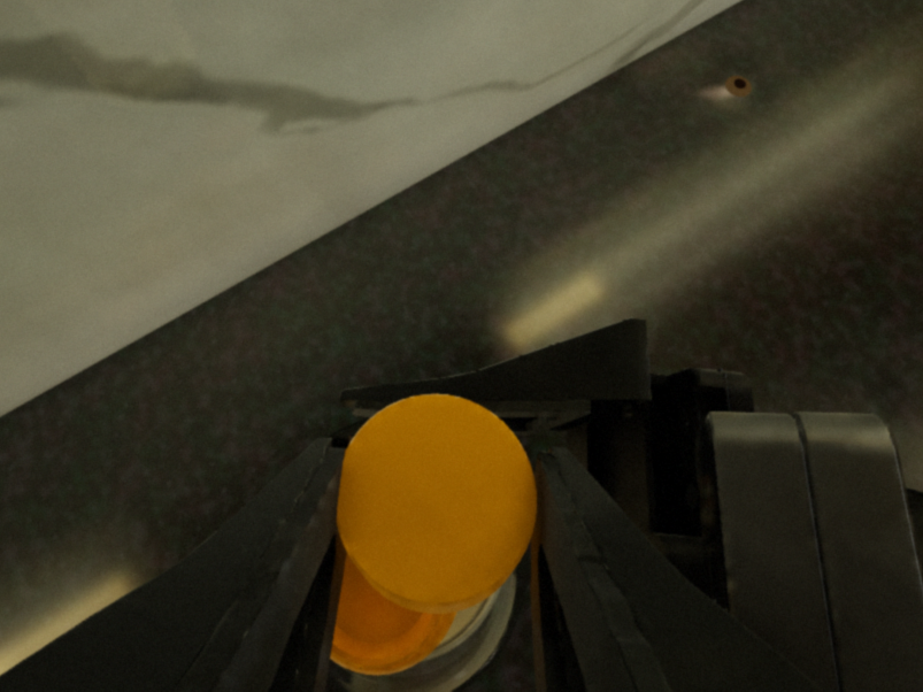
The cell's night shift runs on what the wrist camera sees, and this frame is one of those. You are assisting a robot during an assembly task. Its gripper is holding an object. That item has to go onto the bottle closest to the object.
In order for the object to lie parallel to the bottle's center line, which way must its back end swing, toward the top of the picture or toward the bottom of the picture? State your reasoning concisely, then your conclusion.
Leading end at [435, 507]
10 mm back along its center line: [435, 493]
If it were straight, that would be at [436, 506]
The difference has a component of 13.3 px toward the top of the picture
At about 7.53 px/mm, that's 13.3 / 7.53 = 1.8 mm
Its back end leans asin(1.8 / 10) = 10° that way, so its leading end points toward the bottom of the picture
Final answer: Down
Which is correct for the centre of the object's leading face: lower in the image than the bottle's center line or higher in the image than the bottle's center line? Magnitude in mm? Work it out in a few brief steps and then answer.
Leading end at [435, 507], bottle at [374, 584]
Gap along the axis ≈ 14.5 mm
Pushed straight on, it lands at [434, 507]
Its miss has a component of 77.0 px toward the top of the picture
Scale that way ≈ 6.31 px/mm
Offset = 77.0 / 6.31 = 12.2 mm
Final answer: 12.2 mm higher
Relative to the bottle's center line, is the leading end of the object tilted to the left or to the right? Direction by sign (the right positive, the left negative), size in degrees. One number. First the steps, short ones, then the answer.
Leading end at [435, 507]
10 mm back along its center line: [435, 493]
If it were straight, that would be at [436, 506]
The difference has a component of 1.5 px to the left
At about 6.99 px/mm, that's 1.5 / 6.99 = 0.2 mm
Its back end leans asin(0.2 / 10) = 1° that way, so its leading end points to the right
Final answer: 1
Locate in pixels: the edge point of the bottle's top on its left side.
[300, 584]
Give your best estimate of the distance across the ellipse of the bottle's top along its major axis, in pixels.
165
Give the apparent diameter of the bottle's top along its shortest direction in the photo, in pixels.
144
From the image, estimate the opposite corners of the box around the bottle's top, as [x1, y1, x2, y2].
[301, 506, 446, 670]
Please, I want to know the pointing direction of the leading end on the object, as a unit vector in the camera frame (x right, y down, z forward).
[0.03, 0.54, 0.84]
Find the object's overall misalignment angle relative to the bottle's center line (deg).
10
